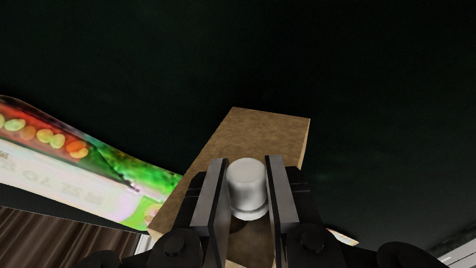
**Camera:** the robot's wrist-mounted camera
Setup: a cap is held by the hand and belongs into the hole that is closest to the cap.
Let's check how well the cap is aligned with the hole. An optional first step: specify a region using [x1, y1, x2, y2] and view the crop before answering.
[160, 118, 310, 268]
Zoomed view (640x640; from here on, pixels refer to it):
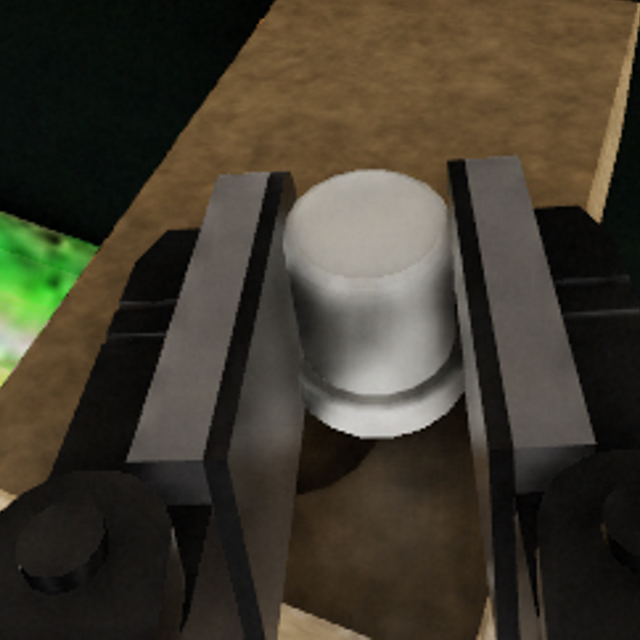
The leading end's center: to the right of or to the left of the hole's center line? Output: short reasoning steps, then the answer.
Leading end at [380, 358], hole at [290, 399]
Gap along the axis ≈ 3.7 mm
Pushed straight in, it lands at [381, 378]
Its miss has a component of 93.2 px to the right
Scale that way ≈ 9.78 px/mm
Offset = 93.2 / 9.78 = 9.5 mm
Final answer: right
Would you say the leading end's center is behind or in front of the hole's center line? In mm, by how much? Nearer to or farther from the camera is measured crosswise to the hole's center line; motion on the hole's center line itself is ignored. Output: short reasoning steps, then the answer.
Leading end at [380, 358], hole at [290, 399]
Gap along the axis ≈ 3.7 mm
Pushed straight in, it lands at [381, 378]
Its miss has a component of 7.5 px away from the viewer
Scale that way ≈ 8.78 px/mm
Offset = 7.5 / 8.78 = 0.9 mm
Final answer: behind, 0.9 mm
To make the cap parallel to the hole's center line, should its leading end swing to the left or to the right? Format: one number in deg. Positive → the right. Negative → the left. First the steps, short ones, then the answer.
Leading end at [380, 358]
10 mm back along its center line: [373, 290]
If it were straight, that would be at [375, 297]
The difference has a component of 0.3 px to the left
At about 10.62 px/mm, that's 0.3 / 10.62 = 0.0 mm
Its rear end leans asin(0.0 / 10) = 0° that way
Final answer: 0
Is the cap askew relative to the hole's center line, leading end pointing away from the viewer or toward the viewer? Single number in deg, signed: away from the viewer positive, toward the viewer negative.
-5
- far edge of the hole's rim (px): [282, 318]
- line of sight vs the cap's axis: 38°
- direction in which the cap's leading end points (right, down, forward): [0.09, 0.81, 0.58]
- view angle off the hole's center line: 31°
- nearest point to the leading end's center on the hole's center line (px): [286, 379]
